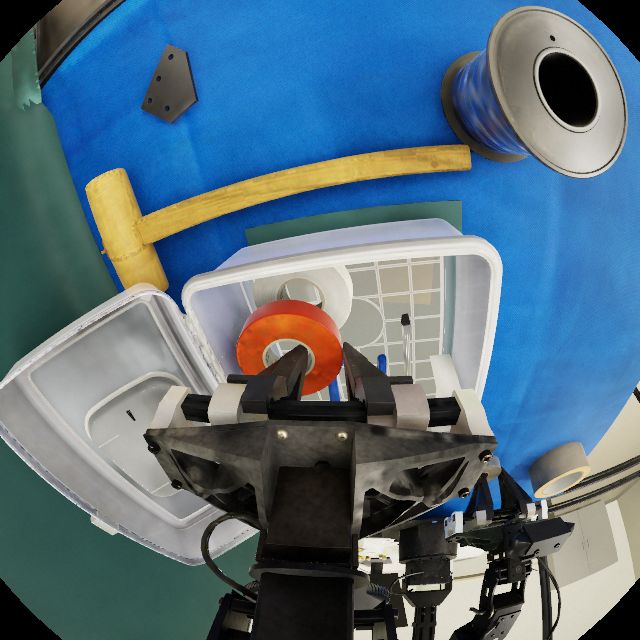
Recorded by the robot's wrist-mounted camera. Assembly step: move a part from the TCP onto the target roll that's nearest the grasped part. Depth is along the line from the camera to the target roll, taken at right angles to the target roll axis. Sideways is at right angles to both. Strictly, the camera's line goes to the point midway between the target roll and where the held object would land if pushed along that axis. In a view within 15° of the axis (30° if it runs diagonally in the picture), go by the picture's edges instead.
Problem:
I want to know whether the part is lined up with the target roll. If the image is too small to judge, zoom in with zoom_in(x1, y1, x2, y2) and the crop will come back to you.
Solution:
zoom_in(170, 240, 410, 480)
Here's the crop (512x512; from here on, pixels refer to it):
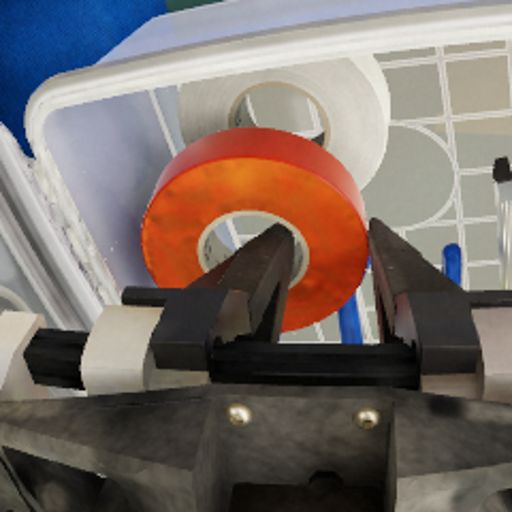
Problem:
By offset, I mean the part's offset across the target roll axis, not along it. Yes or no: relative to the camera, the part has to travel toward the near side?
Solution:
Yes
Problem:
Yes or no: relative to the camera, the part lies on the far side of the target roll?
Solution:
Yes
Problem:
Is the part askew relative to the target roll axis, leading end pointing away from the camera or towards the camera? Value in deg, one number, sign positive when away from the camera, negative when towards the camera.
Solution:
5.6
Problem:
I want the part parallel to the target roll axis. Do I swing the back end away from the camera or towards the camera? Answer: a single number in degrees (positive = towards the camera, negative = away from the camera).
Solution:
-5.6
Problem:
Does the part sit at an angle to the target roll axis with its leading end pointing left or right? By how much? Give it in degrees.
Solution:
7.6° left
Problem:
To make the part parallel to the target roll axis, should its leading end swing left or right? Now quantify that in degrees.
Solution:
7.6° right
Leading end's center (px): (257, 221)
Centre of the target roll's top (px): (278, 128)
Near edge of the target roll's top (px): (316, 34)
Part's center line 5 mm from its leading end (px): (256, 230)
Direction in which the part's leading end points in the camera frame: [0.00, -0.52, 0.85]
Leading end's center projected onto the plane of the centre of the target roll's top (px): (269, 191)
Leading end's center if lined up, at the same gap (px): (266, 156)
